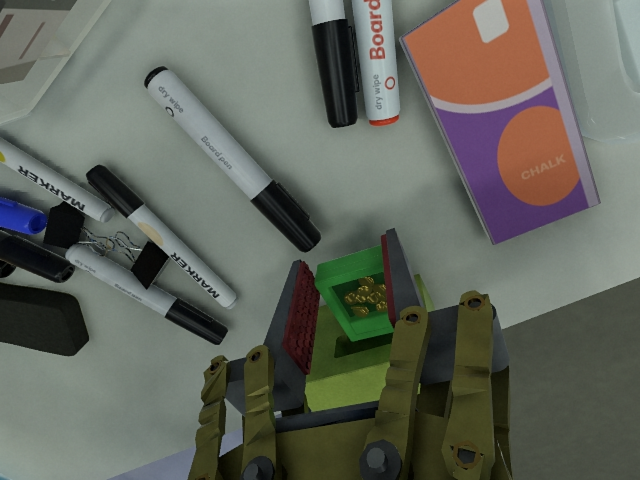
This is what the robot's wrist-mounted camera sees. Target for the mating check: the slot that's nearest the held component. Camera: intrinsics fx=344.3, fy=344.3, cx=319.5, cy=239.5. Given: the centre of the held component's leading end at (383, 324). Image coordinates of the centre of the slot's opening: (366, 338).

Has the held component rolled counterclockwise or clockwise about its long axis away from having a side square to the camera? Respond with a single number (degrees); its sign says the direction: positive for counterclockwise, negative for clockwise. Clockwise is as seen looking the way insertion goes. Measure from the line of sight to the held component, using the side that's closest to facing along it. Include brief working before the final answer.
Across its leading end, its midline runs from (351, 331) to (418, 316)
Square to the camera, that would run from (353, 340) to (414, 307)
So it's rolled about 18° clockwise
So: -18
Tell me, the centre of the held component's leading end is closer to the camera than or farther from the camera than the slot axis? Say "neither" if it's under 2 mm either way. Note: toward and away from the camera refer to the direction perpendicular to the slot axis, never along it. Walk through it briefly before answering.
Leading end at (383, 324), slot at (366, 338)
Gap along the axis ≈ 2.5 mm
Pushed straight in, it lands at (385, 327)
Its miss has a component of 0.5 px farther from the camera
Scale that way ≈ 1.08 px/mm
Offset = 0.5 / 1.08 = 0.5 mm
So: neither
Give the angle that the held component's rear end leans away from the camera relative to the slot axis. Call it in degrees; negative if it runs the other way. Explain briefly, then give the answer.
If it were straight, the held component would be seen about 51° from end-on
It's seen about 42° from end-on
Its rear end leans 51 - 42 = 9° closer to the camera, so its leading end points farther from the camera
So: -9
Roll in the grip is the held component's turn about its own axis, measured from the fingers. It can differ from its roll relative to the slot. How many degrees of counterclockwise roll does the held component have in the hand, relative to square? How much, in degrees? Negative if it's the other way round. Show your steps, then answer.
Across its leading end, its midline runs from (351, 331) to (418, 316)
Square in the fingers, that would run from (351, 332) to (418, 316)
So it's rolled about 0°
So: 0
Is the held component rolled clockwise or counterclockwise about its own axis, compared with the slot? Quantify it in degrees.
1 deg clockwise
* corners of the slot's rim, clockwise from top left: (336, 337), (399, 318), (401, 340), (333, 358)
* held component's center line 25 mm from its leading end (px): (369, 297)
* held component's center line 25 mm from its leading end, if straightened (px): (366, 294)
